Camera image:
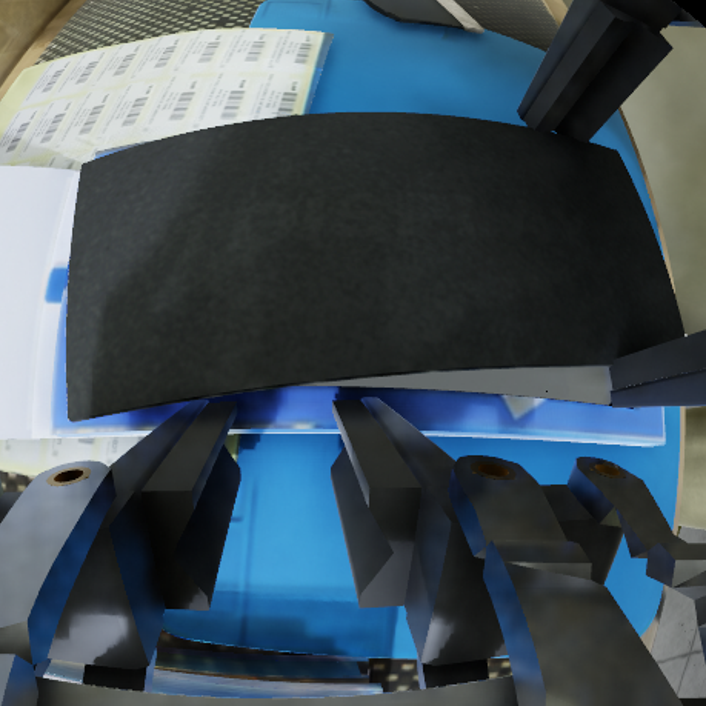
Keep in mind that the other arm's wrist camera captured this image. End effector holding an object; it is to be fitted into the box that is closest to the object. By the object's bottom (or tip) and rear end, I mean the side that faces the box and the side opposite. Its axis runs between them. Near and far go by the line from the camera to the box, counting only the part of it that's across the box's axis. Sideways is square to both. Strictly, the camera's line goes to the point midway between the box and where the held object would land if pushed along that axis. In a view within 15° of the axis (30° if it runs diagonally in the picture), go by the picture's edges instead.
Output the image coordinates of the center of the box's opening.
(402,257)
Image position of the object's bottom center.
(408,220)
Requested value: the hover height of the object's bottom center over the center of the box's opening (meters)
0.0221
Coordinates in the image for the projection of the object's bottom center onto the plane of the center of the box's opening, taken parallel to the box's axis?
(389,260)
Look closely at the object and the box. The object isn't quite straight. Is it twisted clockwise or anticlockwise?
anticlockwise
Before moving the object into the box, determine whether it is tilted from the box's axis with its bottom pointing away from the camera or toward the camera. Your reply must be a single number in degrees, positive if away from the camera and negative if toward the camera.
1
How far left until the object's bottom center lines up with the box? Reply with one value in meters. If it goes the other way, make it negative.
-0.0032
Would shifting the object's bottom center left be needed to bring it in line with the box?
No
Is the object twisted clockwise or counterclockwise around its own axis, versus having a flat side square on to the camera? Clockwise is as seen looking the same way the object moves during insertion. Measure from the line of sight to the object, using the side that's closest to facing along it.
Counterclockwise
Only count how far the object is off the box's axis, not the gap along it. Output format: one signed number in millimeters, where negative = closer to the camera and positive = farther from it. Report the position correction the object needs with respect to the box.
3.0
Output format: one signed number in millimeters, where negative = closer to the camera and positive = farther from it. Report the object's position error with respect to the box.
-3.0
